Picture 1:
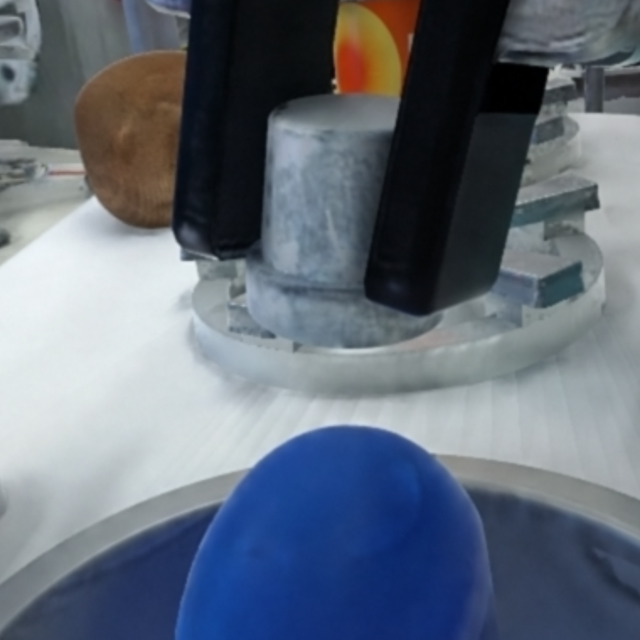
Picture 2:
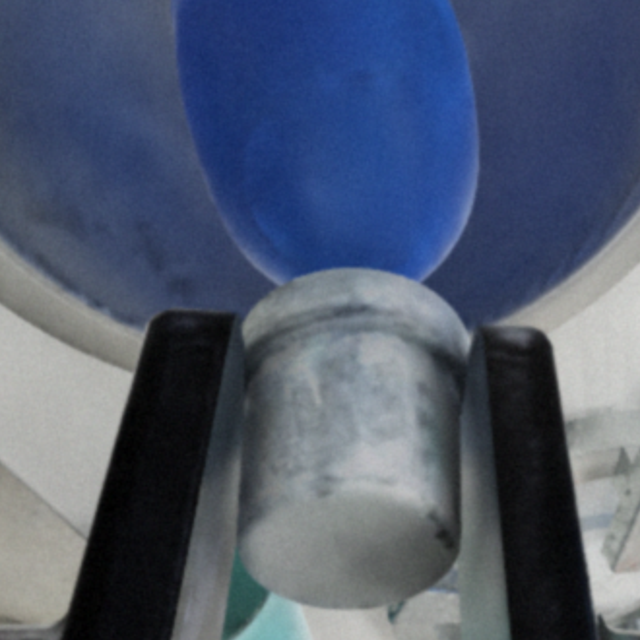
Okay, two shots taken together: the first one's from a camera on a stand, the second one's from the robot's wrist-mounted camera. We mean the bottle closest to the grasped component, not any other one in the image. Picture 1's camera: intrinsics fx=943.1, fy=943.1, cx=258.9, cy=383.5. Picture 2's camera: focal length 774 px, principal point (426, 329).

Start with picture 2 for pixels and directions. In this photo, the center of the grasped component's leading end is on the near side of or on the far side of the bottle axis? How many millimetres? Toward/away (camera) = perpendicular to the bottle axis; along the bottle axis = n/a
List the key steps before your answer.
Picture 2: leading end at (354, 360), bottle at (359, 230)
Picture 1: leading end at (346, 303), bottle at (330, 451)
Let g be the gap along the axis, d the offset away from picture 2's camera, and s the offset to the right in picture 2
s ≈ -3.5 mm
In picture 2 it looks 13.6 mm out along the axis: 0.54 g + 0.84 d + 0.03 s = 13.6
In picture 1 it looks 18.4 mm out along the axis: 0.86 g + 0.47 d + 0.22 s = 18.4
Solving: g = 20.6 mm, d = 3.1 mm
Final answer: Far side, 3.1 mm
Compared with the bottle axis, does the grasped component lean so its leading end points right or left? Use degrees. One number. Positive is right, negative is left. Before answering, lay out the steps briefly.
Leading end at (354, 360)
20 mm back along its center line: (351, 512)
If it were straight, that would be at (381, 508)
The difference has a component of 30.6 px left
At about 11.26 px/mm, that's 30.6 / 11.26 = 2.7 mm
Its rear end leans asin(2.7 / 20) = 8° that way, so its leading end points right
Final answer: 8
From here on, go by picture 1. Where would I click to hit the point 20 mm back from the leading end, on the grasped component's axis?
(350, 148)
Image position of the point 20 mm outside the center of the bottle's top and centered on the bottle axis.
(313, 317)
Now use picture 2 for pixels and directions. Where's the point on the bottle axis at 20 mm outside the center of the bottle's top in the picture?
(381, 329)
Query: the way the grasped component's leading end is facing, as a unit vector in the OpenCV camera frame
[-0.05, -0.65, 0.76]
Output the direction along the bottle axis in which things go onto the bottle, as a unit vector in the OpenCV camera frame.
[-0.19, -0.63, 0.75]
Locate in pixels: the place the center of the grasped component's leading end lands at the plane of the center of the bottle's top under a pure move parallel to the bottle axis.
(335, 253)
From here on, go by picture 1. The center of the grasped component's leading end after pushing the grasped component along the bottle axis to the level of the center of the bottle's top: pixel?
(361, 444)
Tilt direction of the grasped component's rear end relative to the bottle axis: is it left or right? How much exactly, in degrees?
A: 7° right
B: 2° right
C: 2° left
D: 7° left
A
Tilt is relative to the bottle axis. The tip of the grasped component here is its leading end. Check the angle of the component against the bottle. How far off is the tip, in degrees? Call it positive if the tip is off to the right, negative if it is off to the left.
-7°
